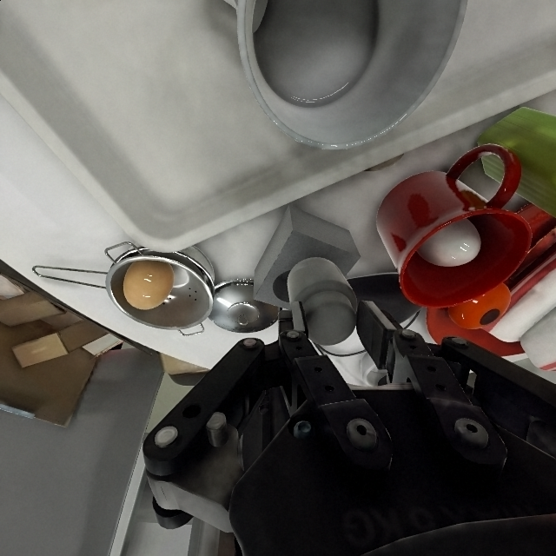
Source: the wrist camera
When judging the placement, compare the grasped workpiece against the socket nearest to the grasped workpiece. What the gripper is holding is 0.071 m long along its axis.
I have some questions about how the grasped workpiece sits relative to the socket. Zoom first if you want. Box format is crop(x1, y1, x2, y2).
crop(210, 200, 460, 450)
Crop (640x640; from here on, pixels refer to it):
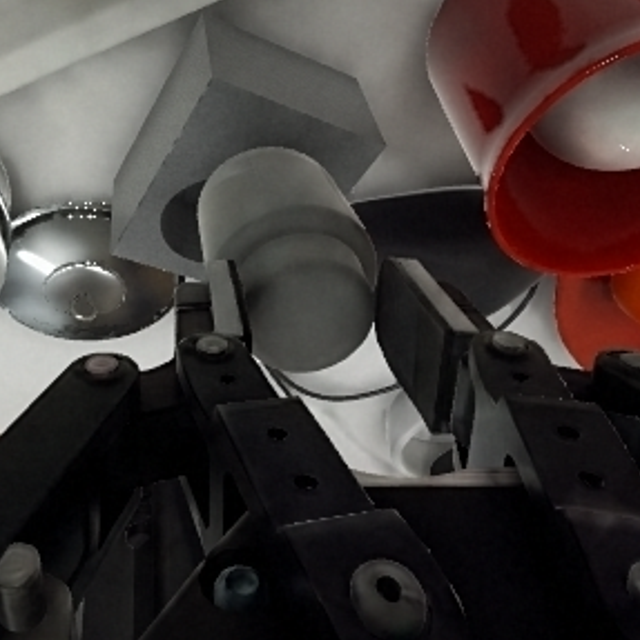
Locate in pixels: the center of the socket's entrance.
(222, 222)
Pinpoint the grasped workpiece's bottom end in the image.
(266, 208)
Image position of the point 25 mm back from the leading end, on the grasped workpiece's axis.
(278, 237)
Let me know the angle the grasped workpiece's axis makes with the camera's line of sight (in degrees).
21
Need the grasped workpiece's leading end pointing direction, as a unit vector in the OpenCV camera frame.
[-0.01, -0.33, 0.94]
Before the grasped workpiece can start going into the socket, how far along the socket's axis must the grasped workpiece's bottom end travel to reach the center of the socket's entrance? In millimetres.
21 mm
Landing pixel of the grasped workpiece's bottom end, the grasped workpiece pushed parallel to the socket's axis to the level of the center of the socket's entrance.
(258, 167)
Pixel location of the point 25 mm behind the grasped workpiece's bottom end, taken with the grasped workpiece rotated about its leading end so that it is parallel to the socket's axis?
(278, 264)
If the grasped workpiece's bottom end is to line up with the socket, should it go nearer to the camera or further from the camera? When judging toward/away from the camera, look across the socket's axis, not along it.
further
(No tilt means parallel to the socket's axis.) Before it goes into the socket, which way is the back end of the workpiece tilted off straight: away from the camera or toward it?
The back end is tilted 21° toward the camera.
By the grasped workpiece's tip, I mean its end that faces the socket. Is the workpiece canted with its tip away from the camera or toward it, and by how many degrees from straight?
Tip away from the camera, 21°
